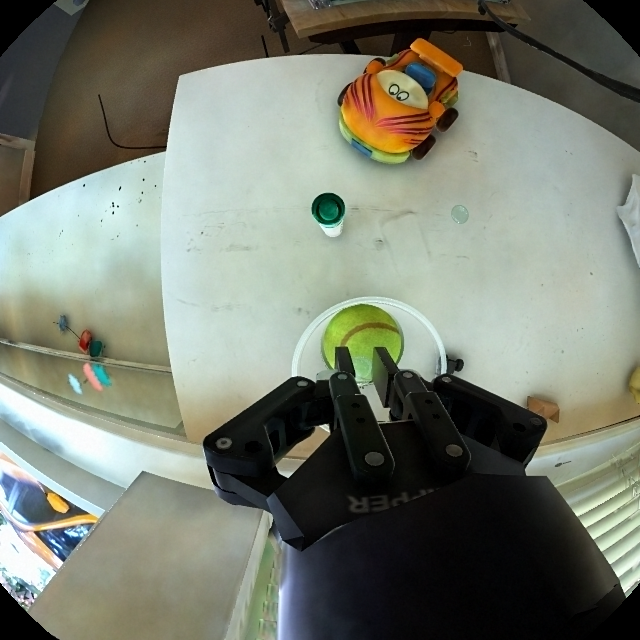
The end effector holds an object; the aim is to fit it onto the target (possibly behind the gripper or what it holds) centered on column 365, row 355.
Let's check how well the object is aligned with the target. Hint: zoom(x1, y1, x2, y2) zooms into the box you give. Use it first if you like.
zoom(310, 310, 410, 410)
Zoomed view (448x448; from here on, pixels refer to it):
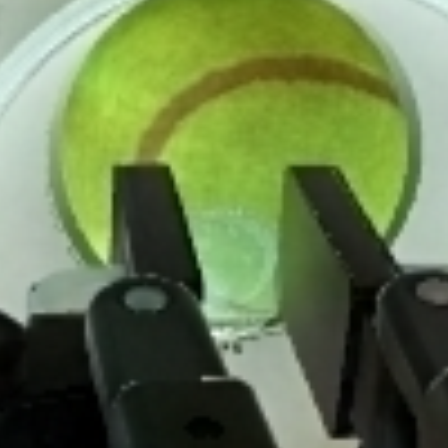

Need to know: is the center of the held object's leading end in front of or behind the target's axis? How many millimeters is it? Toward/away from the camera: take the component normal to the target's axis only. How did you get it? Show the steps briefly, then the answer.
Leading end at (215, 265), target at (249, 205)
Gap along the axis ≈ 28.0 mm
Pushed straight on, it lands at (204, 198)
Its miss has a component of 16.3 px toward the viewer
Scale that way ≈ 5.77 px/mm
Offset = 16.3 / 5.77 = 2.8 mm
Final answer: In front, 2.8 mm

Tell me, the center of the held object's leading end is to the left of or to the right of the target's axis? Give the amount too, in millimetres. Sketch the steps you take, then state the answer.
Leading end at (215, 265), target at (249, 205)
Gap along the axis ≈ 28.0 mm
Pushed straight on, it lands at (204, 198)
Its miss has a component of 42.5 px to the left
Scale that way ≈ 6.16 px/mm
Offset = 42.5 / 6.16 = 6.9 mm
Final answer: Left, 6.9 mm

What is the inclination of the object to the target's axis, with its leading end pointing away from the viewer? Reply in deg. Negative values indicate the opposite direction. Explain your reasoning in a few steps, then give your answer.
If it were straight, the object would be seen about 23° from end-on
It's seen about 30° from end-on
Its rear end leans 30 - 23 = 7° away from the viewer, so its leading end points toward the viewer
Final answer: -7
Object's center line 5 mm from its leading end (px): (220, 282)
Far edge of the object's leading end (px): (226, 323)
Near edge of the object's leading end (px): (202, 203)
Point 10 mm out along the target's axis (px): (255, 227)
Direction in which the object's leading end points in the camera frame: [-0.03, -0.33, 0.94]
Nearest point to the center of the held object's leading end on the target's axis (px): (266, 272)
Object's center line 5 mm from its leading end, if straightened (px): (217, 278)
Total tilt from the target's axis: 8°
